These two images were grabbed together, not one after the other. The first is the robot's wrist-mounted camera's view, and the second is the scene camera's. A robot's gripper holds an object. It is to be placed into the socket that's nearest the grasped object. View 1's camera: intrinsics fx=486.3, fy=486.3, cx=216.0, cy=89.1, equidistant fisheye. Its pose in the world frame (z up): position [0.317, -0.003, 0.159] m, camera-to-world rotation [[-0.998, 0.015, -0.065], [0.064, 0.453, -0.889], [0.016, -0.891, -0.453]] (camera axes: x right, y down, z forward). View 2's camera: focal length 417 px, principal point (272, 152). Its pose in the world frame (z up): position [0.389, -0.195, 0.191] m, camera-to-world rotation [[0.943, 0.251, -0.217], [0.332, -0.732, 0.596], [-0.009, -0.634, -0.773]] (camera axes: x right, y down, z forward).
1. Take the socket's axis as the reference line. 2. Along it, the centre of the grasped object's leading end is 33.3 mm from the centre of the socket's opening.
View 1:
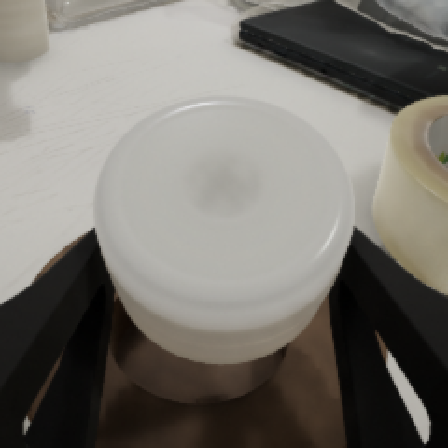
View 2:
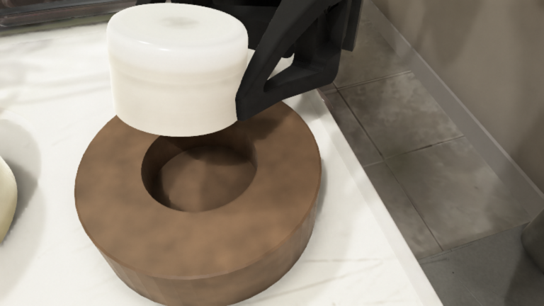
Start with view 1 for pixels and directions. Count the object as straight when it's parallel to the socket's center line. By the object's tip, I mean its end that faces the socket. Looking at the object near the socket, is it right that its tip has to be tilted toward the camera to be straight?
Yes

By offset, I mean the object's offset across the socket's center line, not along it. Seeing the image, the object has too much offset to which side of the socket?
The right

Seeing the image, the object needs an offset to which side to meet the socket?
The left

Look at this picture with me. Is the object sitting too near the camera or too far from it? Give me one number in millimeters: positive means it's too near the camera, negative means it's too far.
+3.9 mm

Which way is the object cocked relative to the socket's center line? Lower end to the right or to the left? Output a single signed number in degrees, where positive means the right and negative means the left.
0
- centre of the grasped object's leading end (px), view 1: (221, 261)
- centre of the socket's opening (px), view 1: (198, 324)
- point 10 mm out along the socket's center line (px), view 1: (198, 304)
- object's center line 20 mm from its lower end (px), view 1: (223, 222)
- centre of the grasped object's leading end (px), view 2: (180, 102)
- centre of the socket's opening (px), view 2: (200, 161)
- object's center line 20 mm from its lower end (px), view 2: (180, 57)
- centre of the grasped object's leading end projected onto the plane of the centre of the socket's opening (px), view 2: (192, 152)
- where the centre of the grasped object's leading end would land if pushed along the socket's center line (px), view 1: (219, 334)
